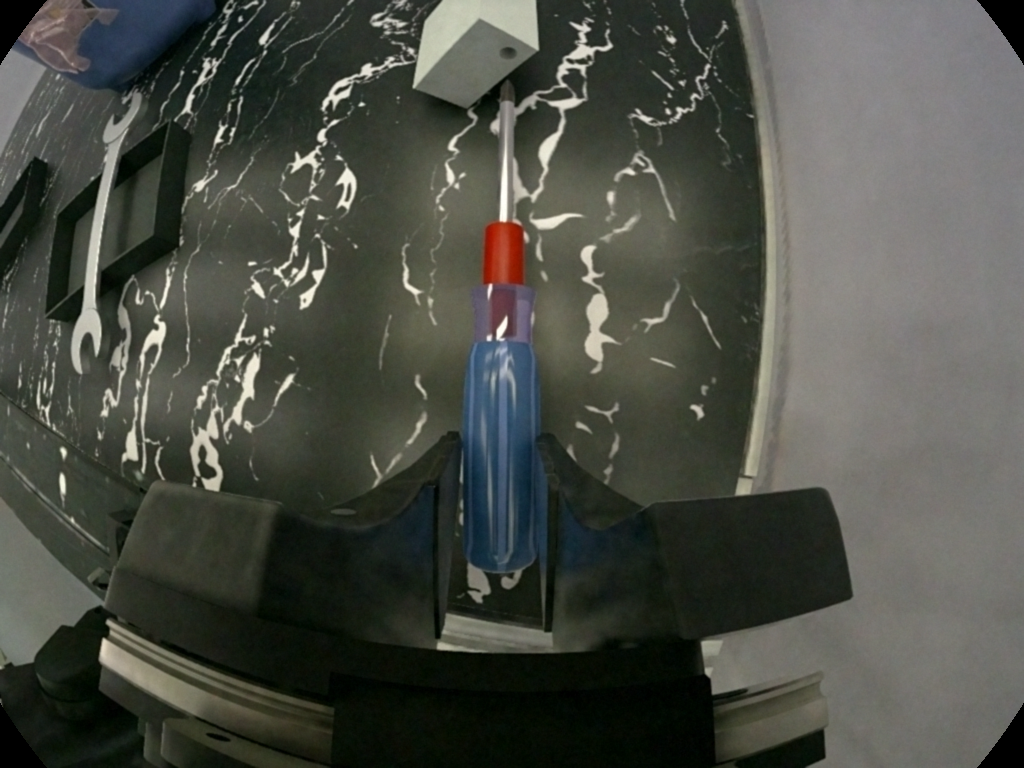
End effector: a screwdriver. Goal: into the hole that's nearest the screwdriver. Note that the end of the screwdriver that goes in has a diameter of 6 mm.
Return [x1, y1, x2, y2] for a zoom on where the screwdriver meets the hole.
[440, 40, 550, 150]
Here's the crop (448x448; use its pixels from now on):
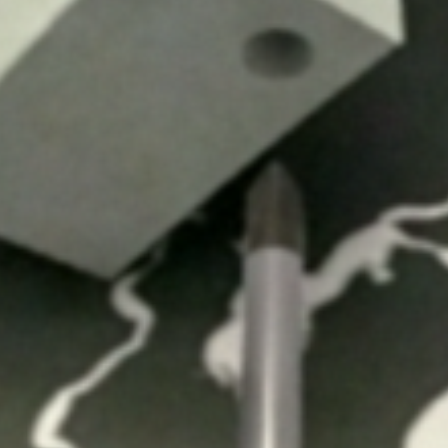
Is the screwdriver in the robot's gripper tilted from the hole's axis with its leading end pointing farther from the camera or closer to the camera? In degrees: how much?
0°
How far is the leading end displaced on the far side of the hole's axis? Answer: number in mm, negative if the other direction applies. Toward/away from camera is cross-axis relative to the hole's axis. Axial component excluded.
5
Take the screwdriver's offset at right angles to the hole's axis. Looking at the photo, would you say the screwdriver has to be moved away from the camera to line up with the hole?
No
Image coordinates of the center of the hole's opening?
[277, 54]
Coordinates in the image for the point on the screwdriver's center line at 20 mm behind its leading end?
[272, 292]
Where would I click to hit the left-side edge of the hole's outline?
[239, 54]
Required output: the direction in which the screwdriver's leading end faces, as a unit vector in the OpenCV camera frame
[0.01, -1.00, 0.05]
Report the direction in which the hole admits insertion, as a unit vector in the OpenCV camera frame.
[0.00, -1.00, 0.04]
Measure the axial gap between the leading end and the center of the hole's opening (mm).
14
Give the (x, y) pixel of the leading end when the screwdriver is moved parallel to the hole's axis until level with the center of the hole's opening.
[276, 85]
